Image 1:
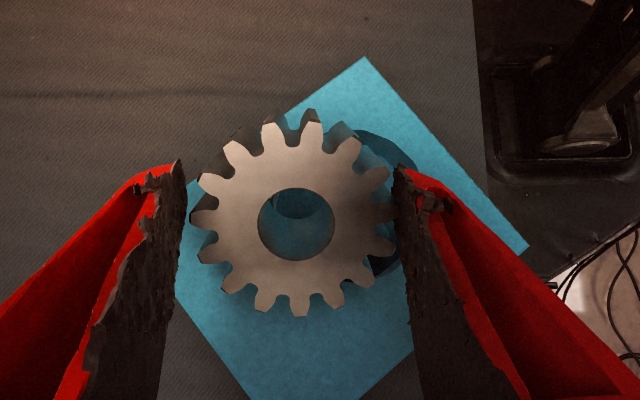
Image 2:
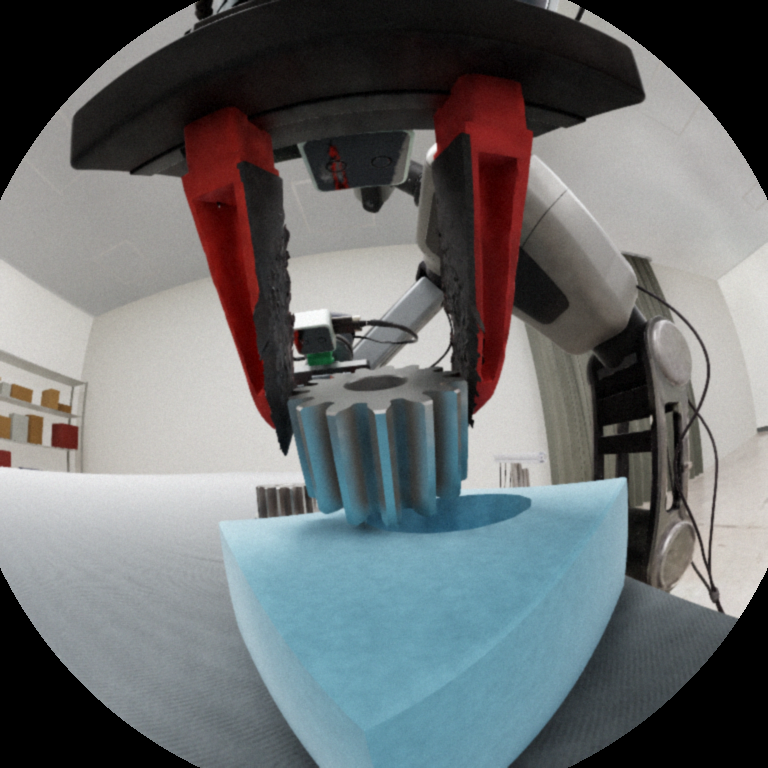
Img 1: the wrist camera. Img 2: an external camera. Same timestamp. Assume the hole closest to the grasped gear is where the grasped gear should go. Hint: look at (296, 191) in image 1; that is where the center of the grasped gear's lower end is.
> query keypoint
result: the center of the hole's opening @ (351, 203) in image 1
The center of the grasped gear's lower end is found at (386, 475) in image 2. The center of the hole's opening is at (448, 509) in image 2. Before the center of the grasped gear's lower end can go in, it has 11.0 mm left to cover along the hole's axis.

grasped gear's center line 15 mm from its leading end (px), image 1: (296, 209)
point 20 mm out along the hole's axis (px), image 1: (362, 187)
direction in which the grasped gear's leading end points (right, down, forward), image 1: [-0.05, -0.29, 0.96]
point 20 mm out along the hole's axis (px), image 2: (441, 436)
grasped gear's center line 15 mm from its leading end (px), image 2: (380, 423)
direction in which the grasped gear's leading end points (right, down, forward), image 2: [0.10, 0.97, 0.24]
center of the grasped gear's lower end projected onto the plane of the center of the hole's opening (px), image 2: (390, 515)
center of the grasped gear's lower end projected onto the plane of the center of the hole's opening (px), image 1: (296, 199)

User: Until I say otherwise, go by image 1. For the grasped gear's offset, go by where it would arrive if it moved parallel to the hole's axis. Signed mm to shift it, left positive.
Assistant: -15.6 mm

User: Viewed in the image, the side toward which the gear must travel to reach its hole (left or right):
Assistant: Right

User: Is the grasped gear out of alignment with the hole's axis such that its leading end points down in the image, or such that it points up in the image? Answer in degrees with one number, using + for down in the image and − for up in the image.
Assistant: -28

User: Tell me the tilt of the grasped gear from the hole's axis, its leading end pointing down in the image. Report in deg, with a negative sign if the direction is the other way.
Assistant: -28

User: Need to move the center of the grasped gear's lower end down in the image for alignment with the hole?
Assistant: yes

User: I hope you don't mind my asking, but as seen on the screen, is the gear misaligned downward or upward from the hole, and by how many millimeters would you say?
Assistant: Upward, 0.9 mm

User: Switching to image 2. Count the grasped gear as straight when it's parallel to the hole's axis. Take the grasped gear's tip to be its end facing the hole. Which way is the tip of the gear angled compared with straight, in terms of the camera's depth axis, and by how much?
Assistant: Away from the camera, 28°
